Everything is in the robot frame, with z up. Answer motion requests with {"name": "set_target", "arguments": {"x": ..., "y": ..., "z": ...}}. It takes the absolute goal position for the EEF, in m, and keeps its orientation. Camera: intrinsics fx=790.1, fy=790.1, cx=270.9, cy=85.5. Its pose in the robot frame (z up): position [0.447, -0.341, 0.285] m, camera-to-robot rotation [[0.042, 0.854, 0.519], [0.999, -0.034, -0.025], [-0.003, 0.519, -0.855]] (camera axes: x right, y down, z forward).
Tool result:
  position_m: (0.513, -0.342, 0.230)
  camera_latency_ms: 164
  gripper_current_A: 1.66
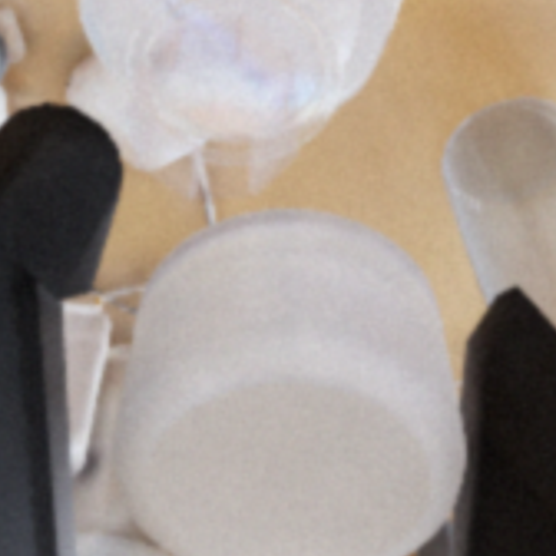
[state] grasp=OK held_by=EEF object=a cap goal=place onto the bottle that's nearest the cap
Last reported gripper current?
1.66 A
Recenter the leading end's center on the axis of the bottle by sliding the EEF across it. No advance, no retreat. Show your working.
Now at (0.513, -0.342, 0.230)
Move by (0.000, -0.010, 0.000)
x: 0.513 + 0.000 = 0.513
y: -0.342 - 0.010 = -0.352
z: 0.230 + 0.000 = 0.230
Answer: {"name": "set_target", "arguments": {"x": 0.513, "y": -0.352, "z": 0.230}}
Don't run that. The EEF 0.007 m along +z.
{"name": "set_target", "arguments": {"x": 0.513, "y": -0.342, "z": 0.237}}
